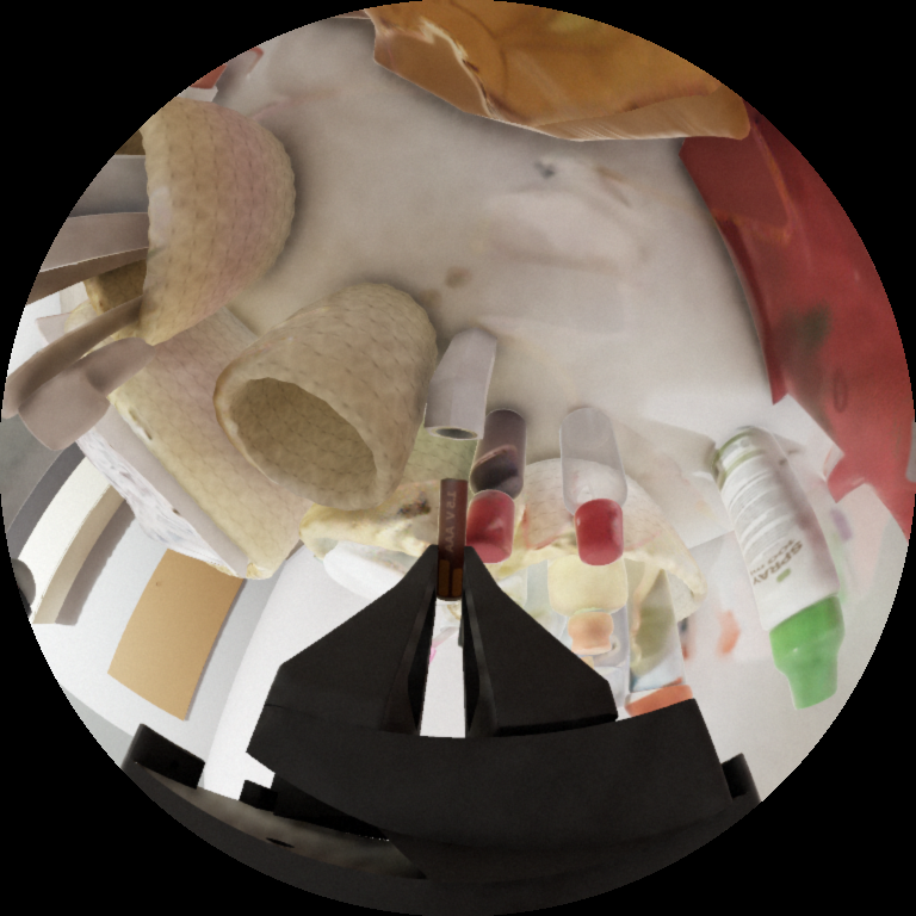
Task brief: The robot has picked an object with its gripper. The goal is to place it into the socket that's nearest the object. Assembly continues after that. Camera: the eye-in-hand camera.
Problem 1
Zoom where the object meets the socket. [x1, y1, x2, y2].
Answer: [350, 340, 600, 590]
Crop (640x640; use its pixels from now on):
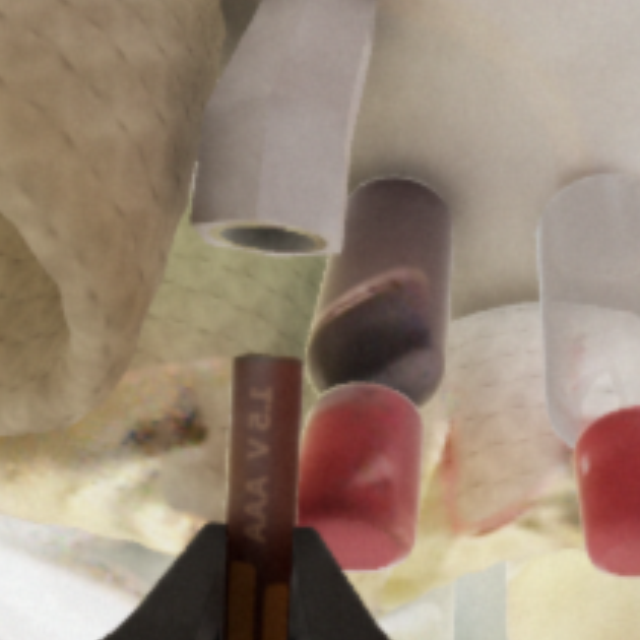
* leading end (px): [267, 357]
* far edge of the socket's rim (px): [267, 249]
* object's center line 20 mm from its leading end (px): [261, 499]
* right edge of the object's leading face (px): [304, 358]
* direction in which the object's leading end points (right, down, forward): [0.04, -0.99, 0.13]
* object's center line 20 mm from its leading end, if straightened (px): [253, 498]
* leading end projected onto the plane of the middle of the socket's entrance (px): [280, 230]
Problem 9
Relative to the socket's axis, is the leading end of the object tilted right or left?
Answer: left
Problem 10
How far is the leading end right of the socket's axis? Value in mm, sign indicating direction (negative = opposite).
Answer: 1.7
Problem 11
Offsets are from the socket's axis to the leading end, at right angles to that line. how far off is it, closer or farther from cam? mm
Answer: closer, 6.7 mm
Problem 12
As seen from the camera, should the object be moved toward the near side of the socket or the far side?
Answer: far
